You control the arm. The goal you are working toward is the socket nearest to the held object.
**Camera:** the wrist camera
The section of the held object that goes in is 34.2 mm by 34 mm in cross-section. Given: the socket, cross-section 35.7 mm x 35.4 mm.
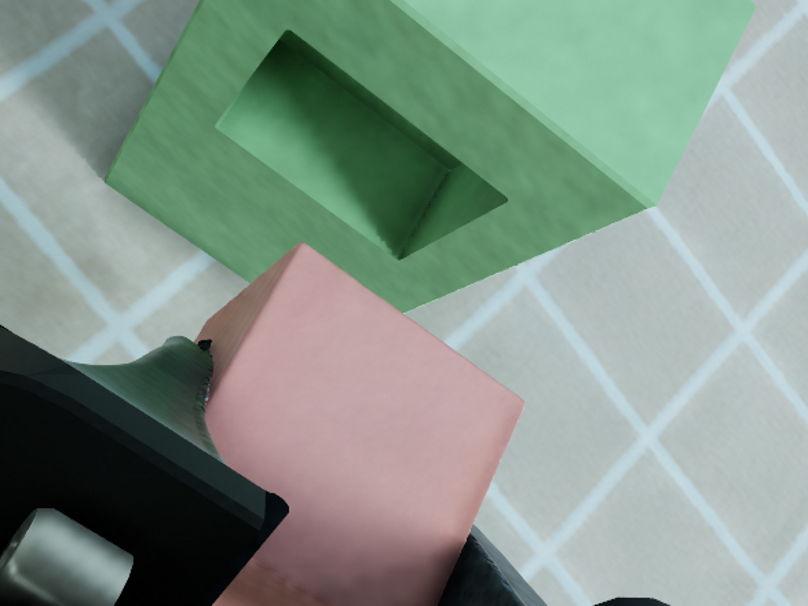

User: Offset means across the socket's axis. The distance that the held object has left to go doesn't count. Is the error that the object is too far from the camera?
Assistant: No
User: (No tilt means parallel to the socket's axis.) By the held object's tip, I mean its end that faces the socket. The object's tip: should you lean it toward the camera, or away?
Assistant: toward
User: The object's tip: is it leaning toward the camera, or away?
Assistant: away
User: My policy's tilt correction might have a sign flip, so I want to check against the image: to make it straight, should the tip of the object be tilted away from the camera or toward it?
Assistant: The tip should be tilted toward the camera.
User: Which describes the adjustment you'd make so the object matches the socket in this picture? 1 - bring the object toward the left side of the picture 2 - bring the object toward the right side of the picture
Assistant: 1
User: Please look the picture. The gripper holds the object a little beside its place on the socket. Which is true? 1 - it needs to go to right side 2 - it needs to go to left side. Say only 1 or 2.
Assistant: 2
